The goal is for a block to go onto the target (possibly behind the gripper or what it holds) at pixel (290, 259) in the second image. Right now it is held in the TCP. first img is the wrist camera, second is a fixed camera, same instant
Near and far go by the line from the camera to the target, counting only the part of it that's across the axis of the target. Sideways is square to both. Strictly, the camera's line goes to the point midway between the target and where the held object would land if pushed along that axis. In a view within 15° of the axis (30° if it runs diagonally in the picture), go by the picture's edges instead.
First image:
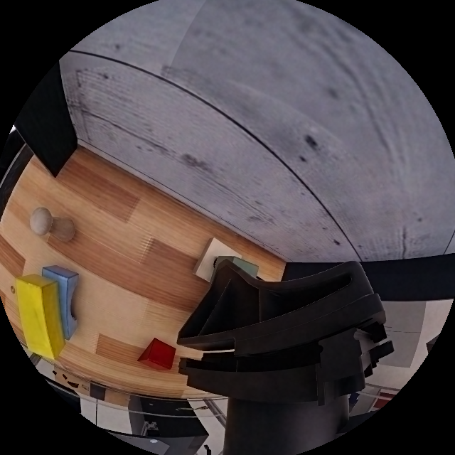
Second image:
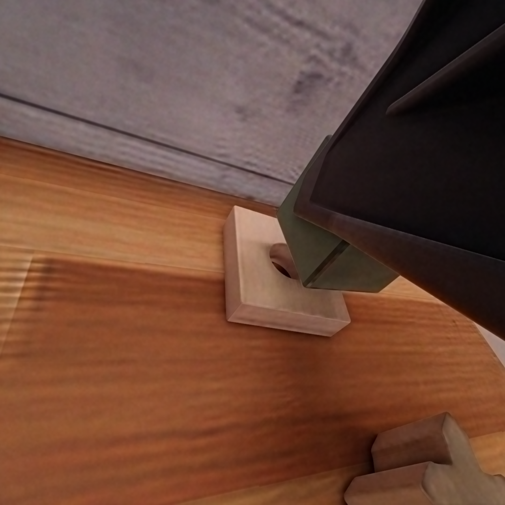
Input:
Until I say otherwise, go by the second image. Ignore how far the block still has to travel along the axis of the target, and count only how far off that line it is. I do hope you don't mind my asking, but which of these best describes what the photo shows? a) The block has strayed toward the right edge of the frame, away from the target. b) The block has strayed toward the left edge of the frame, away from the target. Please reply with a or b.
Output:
a
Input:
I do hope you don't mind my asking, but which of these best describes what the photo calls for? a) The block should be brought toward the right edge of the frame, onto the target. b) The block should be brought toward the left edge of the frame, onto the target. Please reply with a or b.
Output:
b
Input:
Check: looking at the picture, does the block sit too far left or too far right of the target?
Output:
Too far right
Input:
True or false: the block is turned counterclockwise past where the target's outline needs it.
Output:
True
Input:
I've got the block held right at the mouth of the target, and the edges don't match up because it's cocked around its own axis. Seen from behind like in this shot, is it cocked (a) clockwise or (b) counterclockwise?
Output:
b
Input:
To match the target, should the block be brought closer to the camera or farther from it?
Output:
Farther
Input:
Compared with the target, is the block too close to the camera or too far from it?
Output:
Too close
